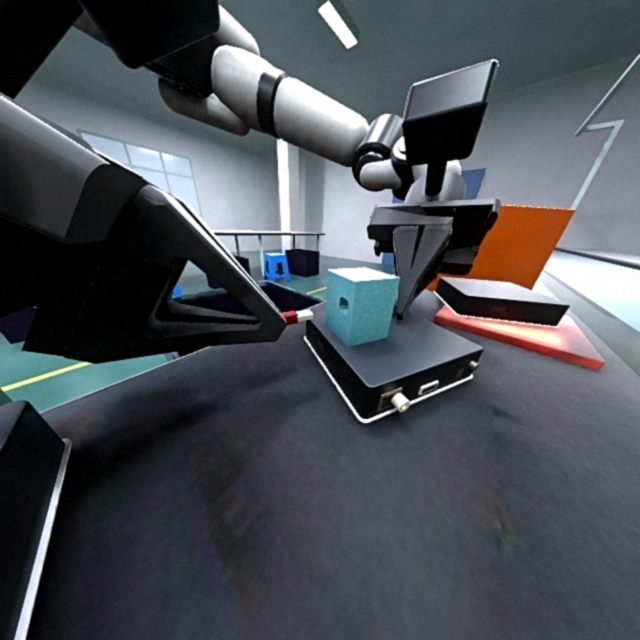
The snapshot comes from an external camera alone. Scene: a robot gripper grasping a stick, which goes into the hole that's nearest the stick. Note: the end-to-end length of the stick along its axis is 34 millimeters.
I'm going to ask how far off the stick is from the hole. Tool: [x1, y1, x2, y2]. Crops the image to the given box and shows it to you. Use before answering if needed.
[250, 250, 360, 360]
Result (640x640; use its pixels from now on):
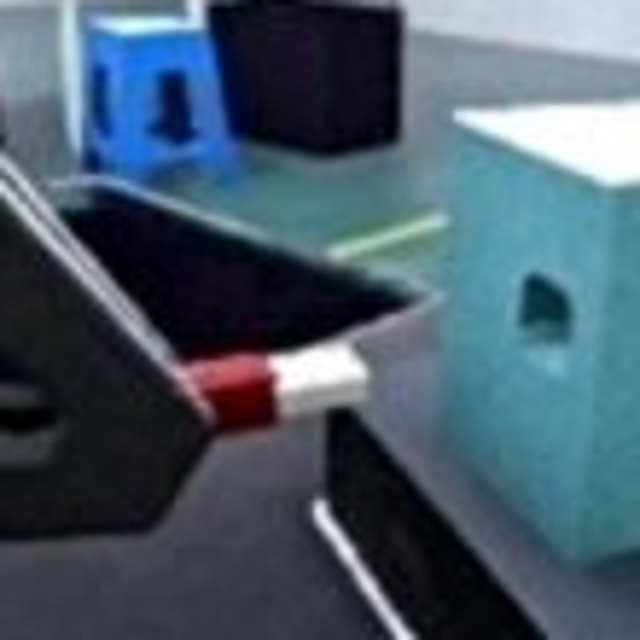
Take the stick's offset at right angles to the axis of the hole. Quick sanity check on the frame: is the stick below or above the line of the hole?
Below
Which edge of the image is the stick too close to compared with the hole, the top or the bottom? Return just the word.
bottom
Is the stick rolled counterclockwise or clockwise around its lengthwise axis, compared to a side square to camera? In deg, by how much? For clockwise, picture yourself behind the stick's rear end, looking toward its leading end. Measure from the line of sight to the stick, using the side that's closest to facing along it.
Hard to tell from this view: somewhere between 41.0° clockwise and 2.0° clockwise. A closer look or another angle would help.
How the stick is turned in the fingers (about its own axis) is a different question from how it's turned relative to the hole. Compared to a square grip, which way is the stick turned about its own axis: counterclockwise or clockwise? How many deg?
Can't tell exactly from this view: probably between 16.0° clockwise and 23.0° counterclockwise. I'd look again from closer, or from another side.
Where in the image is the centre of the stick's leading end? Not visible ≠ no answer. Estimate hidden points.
(357, 373)
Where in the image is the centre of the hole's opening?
(544, 324)
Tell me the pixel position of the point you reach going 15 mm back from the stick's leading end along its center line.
(228, 396)
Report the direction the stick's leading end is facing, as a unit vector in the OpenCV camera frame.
[0.93, -0.18, 0.33]
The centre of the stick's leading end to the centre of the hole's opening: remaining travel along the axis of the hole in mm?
23.5 mm
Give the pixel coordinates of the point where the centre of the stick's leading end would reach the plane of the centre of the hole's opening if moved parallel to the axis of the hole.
(535, 346)
